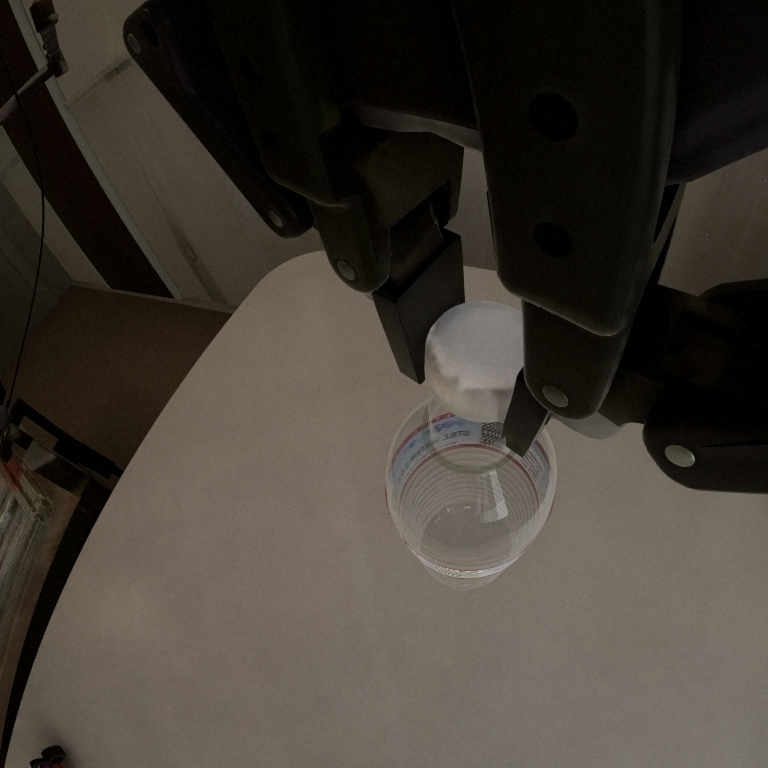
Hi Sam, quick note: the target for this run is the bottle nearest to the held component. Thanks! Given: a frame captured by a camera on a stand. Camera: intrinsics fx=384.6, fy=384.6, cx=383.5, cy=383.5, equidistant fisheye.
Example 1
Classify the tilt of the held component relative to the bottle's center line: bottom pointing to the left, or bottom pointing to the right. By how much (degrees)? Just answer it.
Left, 4°

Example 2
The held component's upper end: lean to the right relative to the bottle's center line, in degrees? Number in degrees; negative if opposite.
+4

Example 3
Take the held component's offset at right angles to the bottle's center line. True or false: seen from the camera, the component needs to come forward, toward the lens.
True

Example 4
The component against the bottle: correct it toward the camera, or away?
toward the camera

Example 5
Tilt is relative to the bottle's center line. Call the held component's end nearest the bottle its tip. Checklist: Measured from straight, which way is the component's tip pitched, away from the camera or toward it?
The tip is pitched 2° away from the camera.

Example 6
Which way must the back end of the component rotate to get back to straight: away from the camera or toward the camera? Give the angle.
Away from the camera, 2°

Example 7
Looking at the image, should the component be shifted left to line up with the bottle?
Yes

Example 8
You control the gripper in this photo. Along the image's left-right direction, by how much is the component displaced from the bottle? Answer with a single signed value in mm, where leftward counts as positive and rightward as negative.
-1.8 mm

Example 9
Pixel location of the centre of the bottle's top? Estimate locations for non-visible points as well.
(473, 404)

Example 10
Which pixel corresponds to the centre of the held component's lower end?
(482, 371)

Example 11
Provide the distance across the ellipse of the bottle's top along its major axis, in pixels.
93 px

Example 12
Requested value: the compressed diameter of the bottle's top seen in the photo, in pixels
80 px

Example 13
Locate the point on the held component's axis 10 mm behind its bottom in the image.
(486, 346)

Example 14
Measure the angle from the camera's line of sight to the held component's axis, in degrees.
35°

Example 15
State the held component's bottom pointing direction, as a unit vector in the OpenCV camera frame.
[0.11, 0.53, 0.84]

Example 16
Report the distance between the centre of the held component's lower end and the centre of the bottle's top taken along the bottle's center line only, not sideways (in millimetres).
2.9 mm

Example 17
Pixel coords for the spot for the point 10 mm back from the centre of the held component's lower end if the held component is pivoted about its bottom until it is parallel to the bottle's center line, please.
(483, 345)

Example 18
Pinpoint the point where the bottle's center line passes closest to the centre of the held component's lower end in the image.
(474, 398)

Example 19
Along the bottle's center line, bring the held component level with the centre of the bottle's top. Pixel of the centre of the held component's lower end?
(482, 378)
